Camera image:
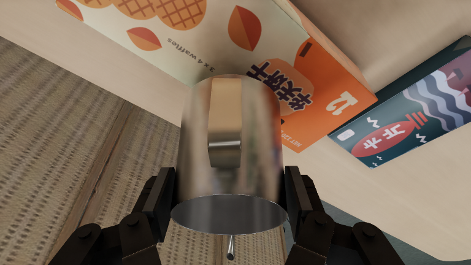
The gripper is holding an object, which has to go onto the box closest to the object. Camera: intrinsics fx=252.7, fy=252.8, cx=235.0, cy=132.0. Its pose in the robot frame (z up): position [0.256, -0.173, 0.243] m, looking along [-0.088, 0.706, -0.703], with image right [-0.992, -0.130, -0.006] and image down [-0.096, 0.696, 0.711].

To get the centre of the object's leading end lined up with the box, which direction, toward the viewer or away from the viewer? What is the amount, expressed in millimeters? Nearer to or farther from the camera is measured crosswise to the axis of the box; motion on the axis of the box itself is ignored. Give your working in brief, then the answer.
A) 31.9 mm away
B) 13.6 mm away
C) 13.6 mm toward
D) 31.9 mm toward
Leading end at [231, 111], box at [239, 60]
Gap along the axis ≈ 18.4 mm
Pushed straight on, it lands at [231, 96]
Its miss has a component of 36.0 px away from the viewer
Scale that way ≈ 1.13 px/mm
Offset = 36.0 / 1.13 = 31.9 mm
Answer: D
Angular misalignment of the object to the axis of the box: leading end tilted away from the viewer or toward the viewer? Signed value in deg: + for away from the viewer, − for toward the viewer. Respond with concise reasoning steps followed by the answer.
Leading end at [231, 111]
50 mm back along its center line: [230, 169]
If it were straight, that would be at [230, 164]
The difference has a component of 5.9 px away from the viewer
At about 0.98 px/mm, that's 5.9 / 0.98 = 6.0 mm
Its tail end leans asin(6.0 / 50) = 7° that way, so its leading end points toward the viewer
Answer: -7
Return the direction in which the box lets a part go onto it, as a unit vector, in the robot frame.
[0.00, 0.00, -1.00]
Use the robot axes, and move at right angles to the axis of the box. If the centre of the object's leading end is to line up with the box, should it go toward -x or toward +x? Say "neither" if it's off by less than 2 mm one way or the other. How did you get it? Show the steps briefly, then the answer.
Move to the right ≈ 5.2 mm, along [-0.99, -0.12, 0.00]
Move away from the viewer ≈ -31.9 mm, along [-0.12, 0.99, 0.00]
x: 5.2 × -0.99 + -31.9 × -0.12 = -1.3 mm
Answer: neither
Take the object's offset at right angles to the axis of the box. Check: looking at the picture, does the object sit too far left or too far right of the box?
Too far left
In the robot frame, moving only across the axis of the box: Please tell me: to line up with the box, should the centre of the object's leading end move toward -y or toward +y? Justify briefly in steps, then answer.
Move to the right ≈ 5.2 mm, along [-0.99, -0.12, 0.00]
Move away from the viewer ≈ -31.9 mm, along [-0.12, 0.99, 0.00]
y: 5.2 × -0.12 + -31.9 × 0.99 = -32.2 mm
Answer: -y
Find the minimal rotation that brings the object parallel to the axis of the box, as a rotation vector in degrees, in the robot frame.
[7, 1, 0]
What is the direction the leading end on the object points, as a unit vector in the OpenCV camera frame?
[0.01, -0.79, 0.61]
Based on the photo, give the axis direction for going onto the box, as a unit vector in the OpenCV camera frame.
[0.01, -0.71, 0.70]
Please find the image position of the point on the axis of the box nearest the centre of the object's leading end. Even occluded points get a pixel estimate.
[239, 74]
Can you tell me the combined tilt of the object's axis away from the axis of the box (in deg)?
7
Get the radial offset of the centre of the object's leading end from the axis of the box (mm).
32.3
